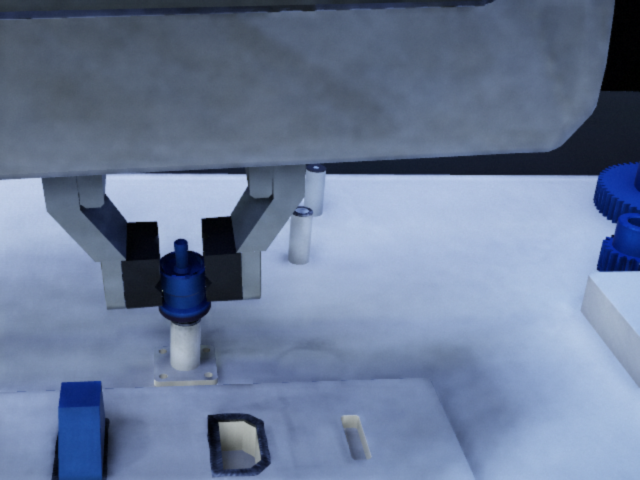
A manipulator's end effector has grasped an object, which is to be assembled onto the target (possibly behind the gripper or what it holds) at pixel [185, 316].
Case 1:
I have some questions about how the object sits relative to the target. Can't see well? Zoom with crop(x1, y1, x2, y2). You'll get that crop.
crop(100, 180, 260, 340)
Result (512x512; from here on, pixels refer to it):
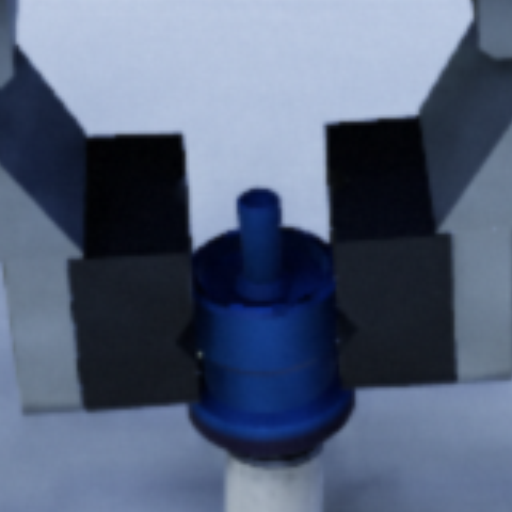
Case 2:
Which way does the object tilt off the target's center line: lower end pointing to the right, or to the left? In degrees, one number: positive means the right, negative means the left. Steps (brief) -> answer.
Lower end at [271, 406]
20 mm back along its center line: [259, 216]
If it were straight, that would be at [274, 199]
The difference has a component of 14.2 px to the left
At about 12.27 px/mm, that's 14.2 / 12.27 = 1.2 mm
Its top leans asin(1.2 / 20) = 3° that way, so its lower end points to the right
=> 3
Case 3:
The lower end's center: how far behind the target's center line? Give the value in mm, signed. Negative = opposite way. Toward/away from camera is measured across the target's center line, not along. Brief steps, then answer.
Lower end at [271, 406], target at [274, 437]
Gap along the axis ≈ 3.3 mm
Pushed straight on, it lands at [271, 439]
Its miss has a component of 1.8 px toward the viewer
Scale that way ≈ 6.1 px/mm
Offset = 1.8 / 6.1 = 0.3 mm
=> -0.3
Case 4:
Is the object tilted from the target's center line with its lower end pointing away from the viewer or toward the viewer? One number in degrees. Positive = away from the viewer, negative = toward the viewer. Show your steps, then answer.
If it were straight, the object would be seen about 59° from end-on
It's seen about 51° from end-on
Its top leans 59 - 51 = 8° toward the viewer, so its lower end points away from the viewer
=> 8
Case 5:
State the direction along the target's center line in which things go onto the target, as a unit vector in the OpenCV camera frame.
[-0.07, 0.89, 0.45]
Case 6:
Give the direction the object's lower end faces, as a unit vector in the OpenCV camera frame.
[-0.03, 0.82, 0.57]
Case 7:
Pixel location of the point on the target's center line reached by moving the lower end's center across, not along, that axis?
[274, 404]
